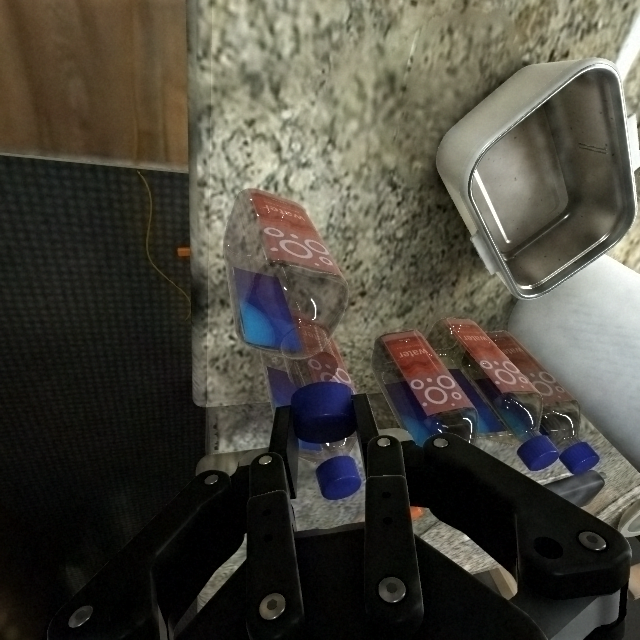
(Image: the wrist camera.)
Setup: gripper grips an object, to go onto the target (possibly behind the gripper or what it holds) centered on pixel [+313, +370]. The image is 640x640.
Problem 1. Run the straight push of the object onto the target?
No. Tilt the object's back end 11° right and 8° closer to the camera, pivoting on its leading end. Shift the object 0.0054 m closer to the camera. Then slide it straight on.
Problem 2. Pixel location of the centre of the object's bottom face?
(322, 398)
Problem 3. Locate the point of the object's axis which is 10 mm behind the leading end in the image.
(324, 417)
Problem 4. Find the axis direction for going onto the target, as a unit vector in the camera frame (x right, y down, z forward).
[-0.26, -0.61, 0.75]
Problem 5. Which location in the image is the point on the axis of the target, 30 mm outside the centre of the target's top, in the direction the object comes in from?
(330, 418)
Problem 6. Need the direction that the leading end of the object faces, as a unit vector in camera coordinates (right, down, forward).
[-0.10, -0.75, 0.66]
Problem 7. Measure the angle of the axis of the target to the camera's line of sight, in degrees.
48
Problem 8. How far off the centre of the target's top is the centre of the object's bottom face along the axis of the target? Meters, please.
0.0142 m
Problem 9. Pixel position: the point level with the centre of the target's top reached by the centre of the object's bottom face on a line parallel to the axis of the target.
(315, 377)
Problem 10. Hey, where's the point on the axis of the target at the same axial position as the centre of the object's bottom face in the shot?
(320, 391)
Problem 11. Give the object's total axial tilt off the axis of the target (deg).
14
